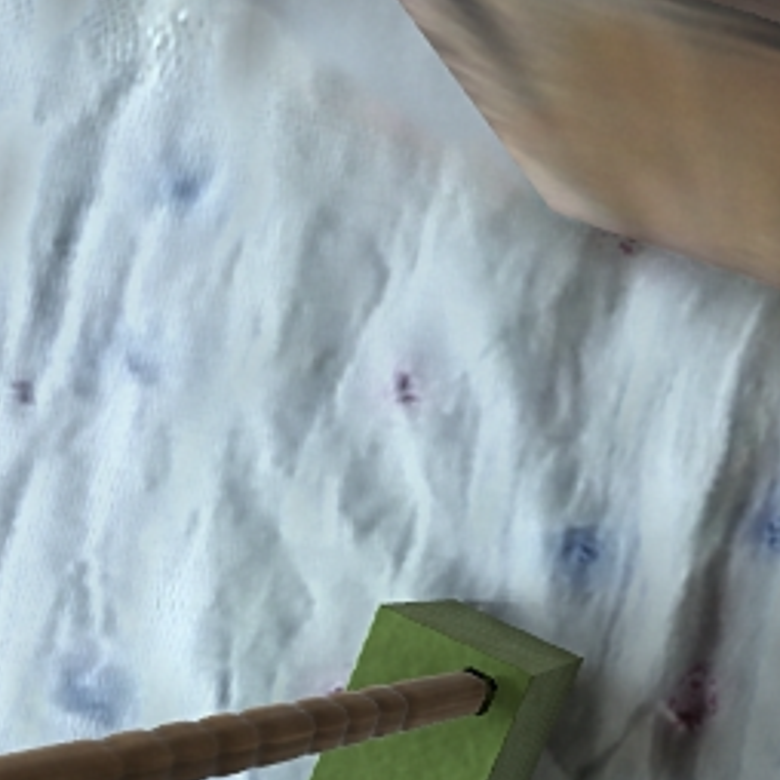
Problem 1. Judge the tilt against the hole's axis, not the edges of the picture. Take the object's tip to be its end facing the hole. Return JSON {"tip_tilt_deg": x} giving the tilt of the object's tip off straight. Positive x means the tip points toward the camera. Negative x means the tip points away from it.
{"tip_tilt_deg": 11}

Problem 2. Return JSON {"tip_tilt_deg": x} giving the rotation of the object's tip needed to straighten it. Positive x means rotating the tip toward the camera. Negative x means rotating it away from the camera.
{"tip_tilt_deg": -11}

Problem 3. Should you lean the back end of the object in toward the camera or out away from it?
toward
